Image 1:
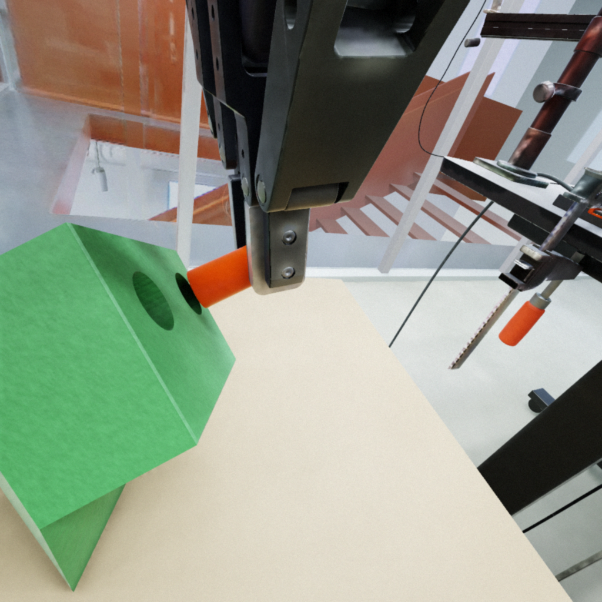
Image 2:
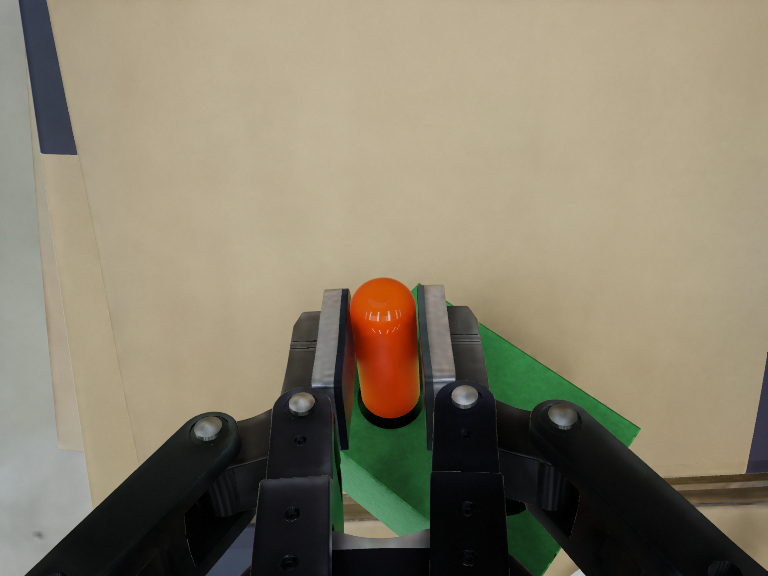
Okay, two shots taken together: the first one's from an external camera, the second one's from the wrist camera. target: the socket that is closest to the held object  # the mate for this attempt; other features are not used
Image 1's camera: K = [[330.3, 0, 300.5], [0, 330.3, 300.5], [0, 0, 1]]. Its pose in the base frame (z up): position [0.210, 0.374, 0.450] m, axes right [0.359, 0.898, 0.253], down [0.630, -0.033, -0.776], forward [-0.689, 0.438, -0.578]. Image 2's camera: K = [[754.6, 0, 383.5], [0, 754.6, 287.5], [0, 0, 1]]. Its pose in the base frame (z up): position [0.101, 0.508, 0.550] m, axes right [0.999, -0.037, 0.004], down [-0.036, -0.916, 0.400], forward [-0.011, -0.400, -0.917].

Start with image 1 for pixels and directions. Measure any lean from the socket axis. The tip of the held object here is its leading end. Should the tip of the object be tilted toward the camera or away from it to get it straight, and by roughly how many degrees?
Away from the camera, 3°
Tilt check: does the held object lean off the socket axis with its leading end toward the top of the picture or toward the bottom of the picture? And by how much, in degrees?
up, 2 degrees
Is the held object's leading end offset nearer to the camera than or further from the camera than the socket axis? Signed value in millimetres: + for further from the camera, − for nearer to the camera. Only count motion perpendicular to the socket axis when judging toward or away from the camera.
0.0
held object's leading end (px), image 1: (196, 290)
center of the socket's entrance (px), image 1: (189, 293)
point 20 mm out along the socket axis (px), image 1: (233, 271)
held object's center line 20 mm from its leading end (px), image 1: (241, 269)
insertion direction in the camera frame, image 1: [-0.88, 0.46, -0.04]
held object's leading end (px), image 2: (390, 392)
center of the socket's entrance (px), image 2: (390, 397)
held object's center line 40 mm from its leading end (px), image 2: (383, 313)
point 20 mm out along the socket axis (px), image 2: (389, 366)
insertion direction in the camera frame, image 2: [0.03, 0.53, 0.85]
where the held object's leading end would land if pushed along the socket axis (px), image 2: (390, 397)
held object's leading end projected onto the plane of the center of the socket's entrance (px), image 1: (189, 294)
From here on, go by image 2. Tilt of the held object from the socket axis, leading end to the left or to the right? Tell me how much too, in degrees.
right, 1 degree
